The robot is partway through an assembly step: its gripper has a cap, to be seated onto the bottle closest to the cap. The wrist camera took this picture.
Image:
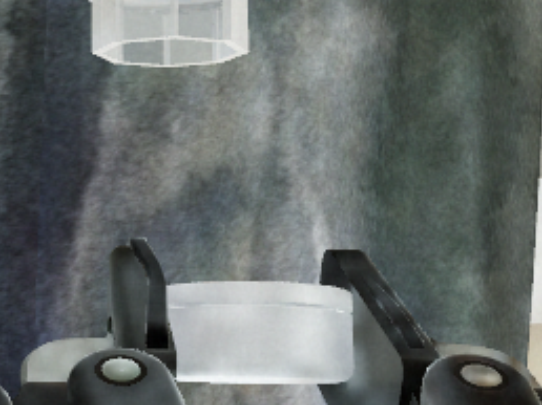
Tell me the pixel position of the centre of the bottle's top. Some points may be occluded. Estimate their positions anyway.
(171, 53)

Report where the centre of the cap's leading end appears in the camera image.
(249, 292)

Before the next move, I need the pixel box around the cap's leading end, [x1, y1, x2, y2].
[149, 280, 351, 302]

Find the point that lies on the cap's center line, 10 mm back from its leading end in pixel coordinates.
(250, 364)

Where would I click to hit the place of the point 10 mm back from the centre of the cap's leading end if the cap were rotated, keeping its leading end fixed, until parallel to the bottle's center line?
(251, 364)

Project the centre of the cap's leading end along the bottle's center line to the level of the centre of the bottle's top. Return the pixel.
(243, 50)

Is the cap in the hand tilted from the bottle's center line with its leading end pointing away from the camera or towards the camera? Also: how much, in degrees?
Away, 7°

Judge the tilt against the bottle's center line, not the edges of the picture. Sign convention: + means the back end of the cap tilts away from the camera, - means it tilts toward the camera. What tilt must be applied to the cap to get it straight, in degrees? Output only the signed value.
+7

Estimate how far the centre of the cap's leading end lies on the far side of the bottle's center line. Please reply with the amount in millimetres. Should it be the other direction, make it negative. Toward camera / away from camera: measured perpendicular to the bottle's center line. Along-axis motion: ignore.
-0.4
